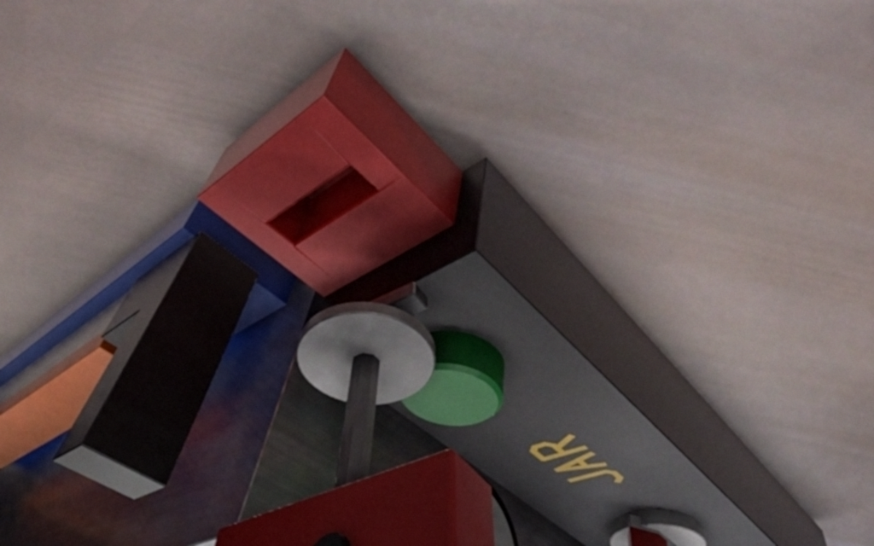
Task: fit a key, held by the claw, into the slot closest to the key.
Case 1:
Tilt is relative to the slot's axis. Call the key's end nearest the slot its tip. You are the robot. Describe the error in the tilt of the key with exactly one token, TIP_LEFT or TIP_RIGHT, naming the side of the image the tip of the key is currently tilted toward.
TIP_LEFT

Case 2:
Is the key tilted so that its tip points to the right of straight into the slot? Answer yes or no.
no

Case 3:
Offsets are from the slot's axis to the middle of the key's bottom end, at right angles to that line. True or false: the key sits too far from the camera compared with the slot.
True

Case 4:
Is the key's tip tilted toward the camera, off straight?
No.

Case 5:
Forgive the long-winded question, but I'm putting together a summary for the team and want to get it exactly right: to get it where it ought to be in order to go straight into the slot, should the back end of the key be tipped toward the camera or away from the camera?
Away

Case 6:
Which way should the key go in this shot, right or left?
It should go left.

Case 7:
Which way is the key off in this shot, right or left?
It's off to the right.

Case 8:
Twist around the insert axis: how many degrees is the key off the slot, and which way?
8.5°, clockwise
